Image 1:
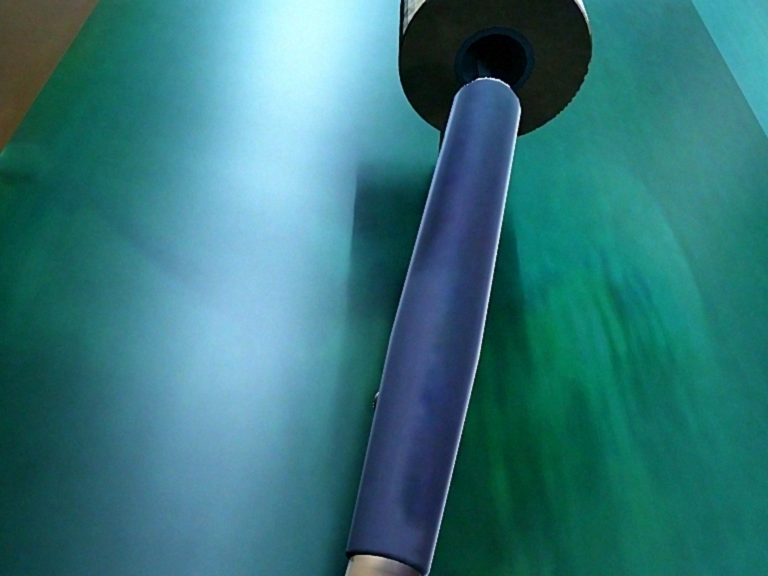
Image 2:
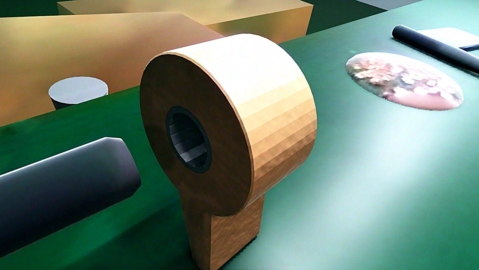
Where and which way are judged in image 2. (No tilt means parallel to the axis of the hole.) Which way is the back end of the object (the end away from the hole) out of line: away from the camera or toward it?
Away from the camera

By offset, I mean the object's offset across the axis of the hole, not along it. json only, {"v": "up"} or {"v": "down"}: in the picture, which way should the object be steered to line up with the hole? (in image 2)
{"v": "down"}

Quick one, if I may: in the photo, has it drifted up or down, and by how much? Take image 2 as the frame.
Up, 2 mm

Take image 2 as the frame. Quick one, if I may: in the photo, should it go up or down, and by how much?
Down, 2 mm

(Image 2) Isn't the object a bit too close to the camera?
No

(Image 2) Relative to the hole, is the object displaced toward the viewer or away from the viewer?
Away from the viewer
